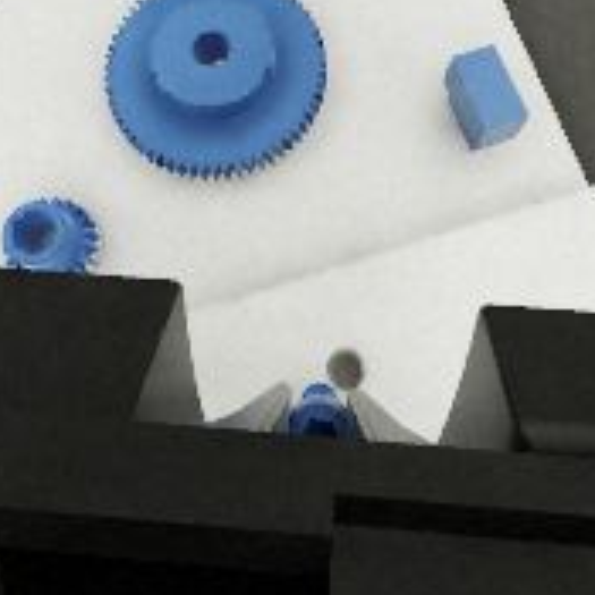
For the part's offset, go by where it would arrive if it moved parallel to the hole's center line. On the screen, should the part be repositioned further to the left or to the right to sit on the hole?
It should be repositioned further to the right.

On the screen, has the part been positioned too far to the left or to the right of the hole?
It has been positioned too far to the left.

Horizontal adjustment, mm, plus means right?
6.3 mm

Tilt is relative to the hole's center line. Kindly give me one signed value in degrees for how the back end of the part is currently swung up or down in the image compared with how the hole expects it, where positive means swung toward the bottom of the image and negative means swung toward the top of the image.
+12°

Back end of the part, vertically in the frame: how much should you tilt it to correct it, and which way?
12°, up

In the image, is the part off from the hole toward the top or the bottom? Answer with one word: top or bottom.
bottom
